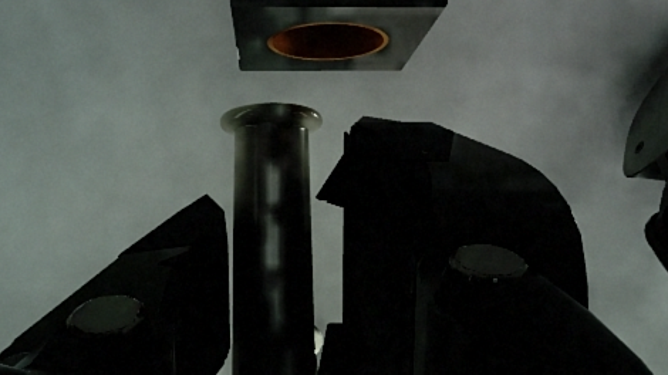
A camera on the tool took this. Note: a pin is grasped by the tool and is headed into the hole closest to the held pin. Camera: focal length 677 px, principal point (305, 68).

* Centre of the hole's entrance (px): (327, 42)
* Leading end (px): (271, 115)
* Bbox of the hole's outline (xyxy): [272, 24, 383, 58]
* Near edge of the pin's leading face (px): (268, 101)
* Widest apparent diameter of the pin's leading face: 102 px
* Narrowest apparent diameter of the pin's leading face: 27 px
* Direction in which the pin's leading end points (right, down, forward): [-0.03, -0.94, 0.33]
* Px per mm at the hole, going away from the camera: 1.6
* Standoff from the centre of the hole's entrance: 14 mm
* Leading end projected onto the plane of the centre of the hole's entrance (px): (271, 42)
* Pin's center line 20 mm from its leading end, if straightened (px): (271, 226)
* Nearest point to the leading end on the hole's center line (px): (329, 115)

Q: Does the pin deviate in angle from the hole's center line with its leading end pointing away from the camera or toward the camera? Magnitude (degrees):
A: 3.5° away
